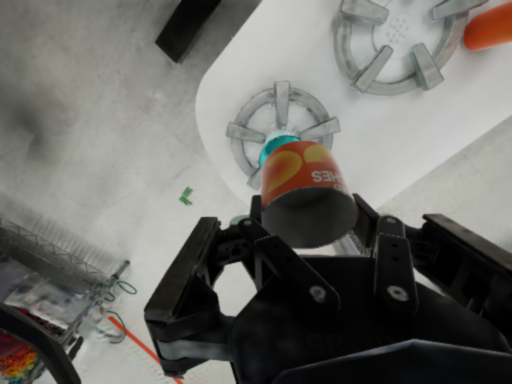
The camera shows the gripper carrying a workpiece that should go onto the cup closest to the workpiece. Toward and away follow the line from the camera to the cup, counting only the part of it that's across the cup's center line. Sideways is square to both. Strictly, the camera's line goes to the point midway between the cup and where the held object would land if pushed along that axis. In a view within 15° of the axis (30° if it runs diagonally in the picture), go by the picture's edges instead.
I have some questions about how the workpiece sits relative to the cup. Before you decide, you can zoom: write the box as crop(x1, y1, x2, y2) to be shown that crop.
crop(220, 100, 370, 250)
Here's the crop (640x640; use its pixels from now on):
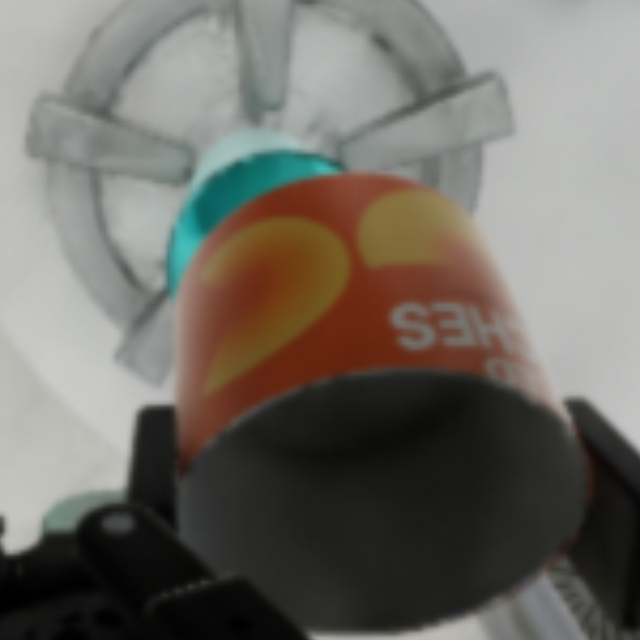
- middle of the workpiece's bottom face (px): (333, 313)
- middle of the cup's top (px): (279, 266)
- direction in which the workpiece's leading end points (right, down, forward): [0.02, -0.67, 0.74]
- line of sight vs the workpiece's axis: 38°
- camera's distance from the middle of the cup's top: 20.0 cm
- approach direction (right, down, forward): [0.04, -0.41, 0.91]

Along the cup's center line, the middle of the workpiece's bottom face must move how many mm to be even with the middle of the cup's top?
Unclear at this size: probably 0 to 20 mm. A closer look would settle it.
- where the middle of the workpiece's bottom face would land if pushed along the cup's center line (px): (325, 293)

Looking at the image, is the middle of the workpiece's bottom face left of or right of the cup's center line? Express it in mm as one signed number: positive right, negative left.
7.0

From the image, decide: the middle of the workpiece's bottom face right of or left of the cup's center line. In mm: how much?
right, 7.0 mm

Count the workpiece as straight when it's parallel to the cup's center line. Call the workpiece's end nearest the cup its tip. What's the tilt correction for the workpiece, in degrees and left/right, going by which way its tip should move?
7° left

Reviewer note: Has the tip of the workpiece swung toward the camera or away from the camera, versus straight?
The tip has swung 17° toward the camera.

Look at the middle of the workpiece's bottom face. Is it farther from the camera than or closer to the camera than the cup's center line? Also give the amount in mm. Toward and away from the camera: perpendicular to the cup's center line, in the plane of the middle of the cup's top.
farther, 9.7 mm

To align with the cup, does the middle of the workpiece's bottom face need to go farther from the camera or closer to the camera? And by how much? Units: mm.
closer, 9.7 mm
